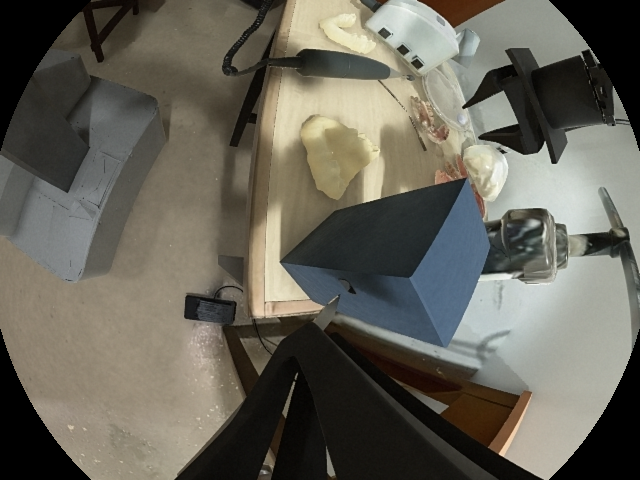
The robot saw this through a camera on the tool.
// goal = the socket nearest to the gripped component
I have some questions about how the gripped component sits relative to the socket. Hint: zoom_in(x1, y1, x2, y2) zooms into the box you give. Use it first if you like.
zoom_in(280, 240, 380, 340)
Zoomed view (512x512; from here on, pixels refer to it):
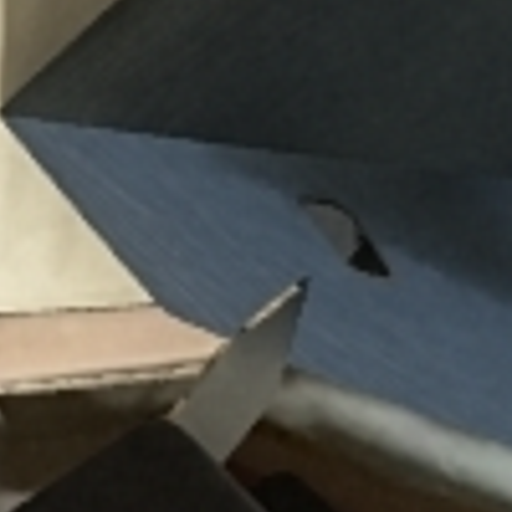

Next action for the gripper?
Tilt the gripped component's back end 6 deg to the left, pivoting on its leading end. Roll it 2 deg anticlockwise, as seen from its back end. Shift the gripped component 6 mm away from the viewer. Then slide it straight in.

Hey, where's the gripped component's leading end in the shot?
[308, 278]

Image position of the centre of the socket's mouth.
[348, 240]

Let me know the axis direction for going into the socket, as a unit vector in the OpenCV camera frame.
[0.66, -0.63, 0.40]

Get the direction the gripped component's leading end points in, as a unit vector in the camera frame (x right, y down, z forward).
[0.57, -0.68, 0.45]

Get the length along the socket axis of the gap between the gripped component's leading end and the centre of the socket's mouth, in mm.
6

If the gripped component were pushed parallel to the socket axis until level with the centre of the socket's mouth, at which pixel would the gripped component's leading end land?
[362, 217]
